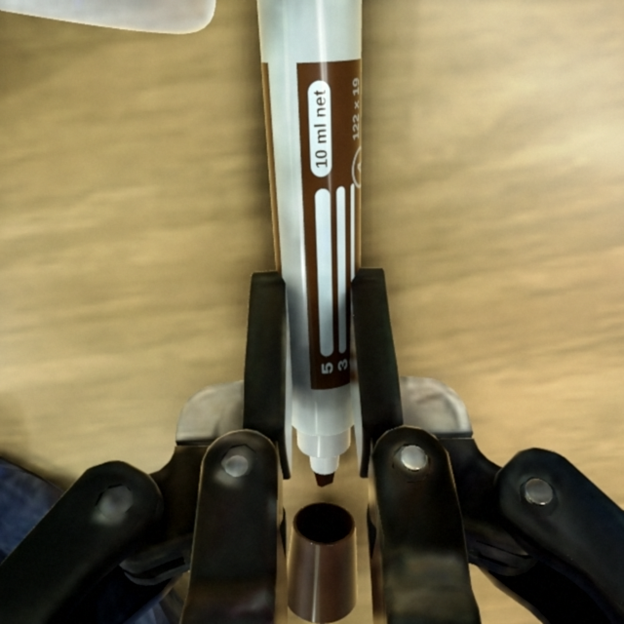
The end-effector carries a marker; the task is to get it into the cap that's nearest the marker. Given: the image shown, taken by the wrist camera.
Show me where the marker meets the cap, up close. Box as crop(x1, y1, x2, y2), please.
crop(210, 370, 410, 570)
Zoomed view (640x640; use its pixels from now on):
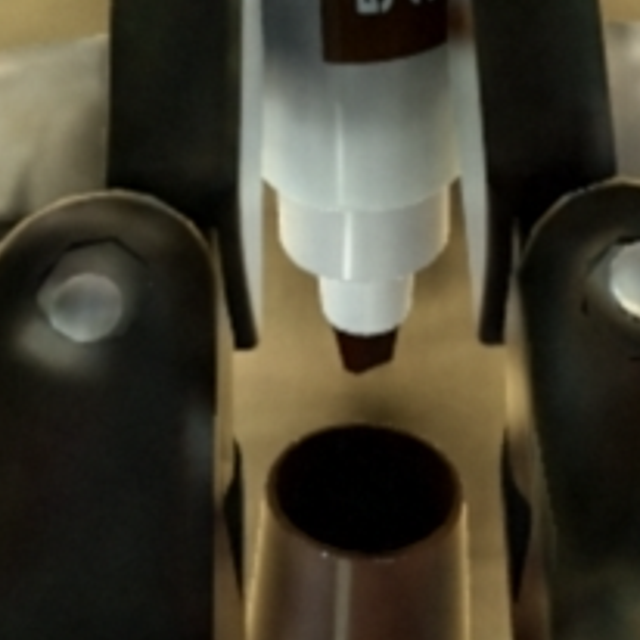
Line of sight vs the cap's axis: 49.1°
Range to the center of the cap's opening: 16.1 cm
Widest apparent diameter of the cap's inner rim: 182 px
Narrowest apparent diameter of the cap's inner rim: 124 px
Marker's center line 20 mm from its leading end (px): (365, 153)
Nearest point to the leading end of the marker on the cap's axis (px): (368, 405)
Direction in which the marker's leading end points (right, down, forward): [0.03, 0.91, 0.41]
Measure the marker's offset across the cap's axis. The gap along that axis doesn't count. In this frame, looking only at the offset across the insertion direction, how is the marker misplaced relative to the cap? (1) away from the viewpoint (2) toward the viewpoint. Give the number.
1
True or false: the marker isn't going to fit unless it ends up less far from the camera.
True
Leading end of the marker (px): (372, 371)
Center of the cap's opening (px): (365, 486)
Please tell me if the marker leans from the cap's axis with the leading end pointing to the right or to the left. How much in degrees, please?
3.7° right
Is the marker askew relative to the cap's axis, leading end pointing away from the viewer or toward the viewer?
Away
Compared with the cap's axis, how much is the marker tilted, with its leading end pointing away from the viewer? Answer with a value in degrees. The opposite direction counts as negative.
2.4
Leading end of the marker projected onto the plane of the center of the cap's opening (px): (368, 450)
